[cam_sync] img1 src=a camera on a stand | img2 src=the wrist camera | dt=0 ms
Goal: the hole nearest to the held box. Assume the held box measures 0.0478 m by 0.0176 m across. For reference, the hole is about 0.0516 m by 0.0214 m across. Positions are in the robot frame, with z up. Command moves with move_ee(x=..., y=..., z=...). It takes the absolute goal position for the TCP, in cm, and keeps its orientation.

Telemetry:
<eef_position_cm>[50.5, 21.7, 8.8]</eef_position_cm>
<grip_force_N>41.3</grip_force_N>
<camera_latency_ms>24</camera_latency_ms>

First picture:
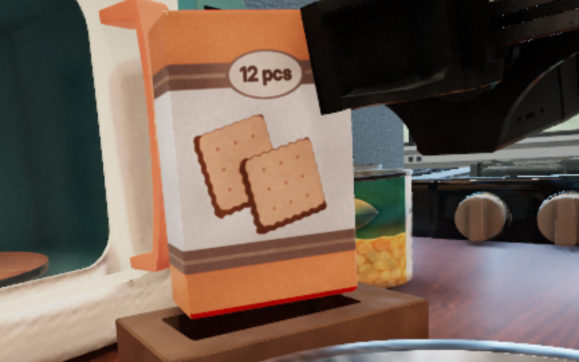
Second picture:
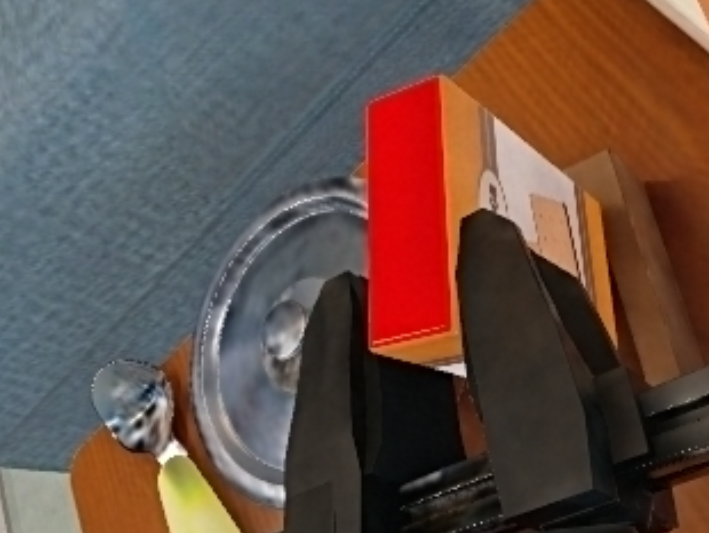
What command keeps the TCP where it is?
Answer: move_ee(x=50.5, y=21.7, z=8.8)
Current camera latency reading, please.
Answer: 24 ms
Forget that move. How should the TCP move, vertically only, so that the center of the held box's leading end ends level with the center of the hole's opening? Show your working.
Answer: Now at [50.5, 21.7, 8.8]
Move by [0.0, 0.0, -0.3]
x: 50.5 + 0.0 = 50.5
y: 21.7 + 0.0 = 21.7
z: 8.8 - 0.3 = 8.5
Final answer: move_ee(x=50.5, y=21.7, z=8.5)
